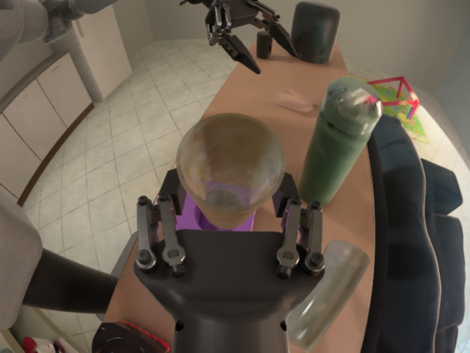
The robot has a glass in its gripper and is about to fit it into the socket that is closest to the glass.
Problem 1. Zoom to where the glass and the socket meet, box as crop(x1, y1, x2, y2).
crop(120, 50, 350, 280)
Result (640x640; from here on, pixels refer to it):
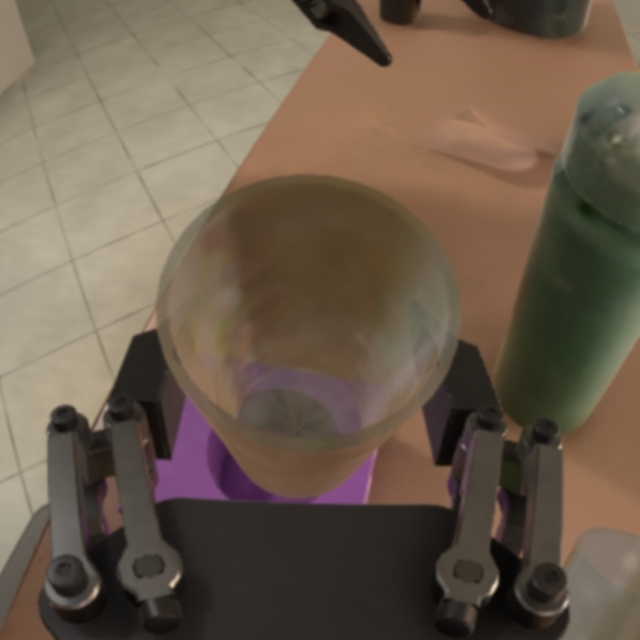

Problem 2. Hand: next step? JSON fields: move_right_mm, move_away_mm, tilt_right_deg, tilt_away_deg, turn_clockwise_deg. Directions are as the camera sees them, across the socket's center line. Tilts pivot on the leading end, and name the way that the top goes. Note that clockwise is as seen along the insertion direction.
{"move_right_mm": -12.9, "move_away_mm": 3.3, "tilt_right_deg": -2, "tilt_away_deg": 14, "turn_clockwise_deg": 0}

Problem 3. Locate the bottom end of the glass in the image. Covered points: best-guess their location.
[298, 430]

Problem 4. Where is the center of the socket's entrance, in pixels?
[273, 447]

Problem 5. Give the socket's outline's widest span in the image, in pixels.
136

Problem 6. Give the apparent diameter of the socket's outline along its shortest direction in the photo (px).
123

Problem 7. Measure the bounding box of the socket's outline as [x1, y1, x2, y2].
[206, 388, 342, 512]

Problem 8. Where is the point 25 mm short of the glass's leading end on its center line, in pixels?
[299, 417]

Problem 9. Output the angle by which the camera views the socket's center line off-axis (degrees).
25

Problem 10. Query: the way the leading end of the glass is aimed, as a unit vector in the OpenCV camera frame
[-0.05, 0.36, 0.93]

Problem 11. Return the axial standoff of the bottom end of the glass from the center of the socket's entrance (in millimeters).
20

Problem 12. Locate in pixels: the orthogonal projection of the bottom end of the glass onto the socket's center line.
[269, 429]

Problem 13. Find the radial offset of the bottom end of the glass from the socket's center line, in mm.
13
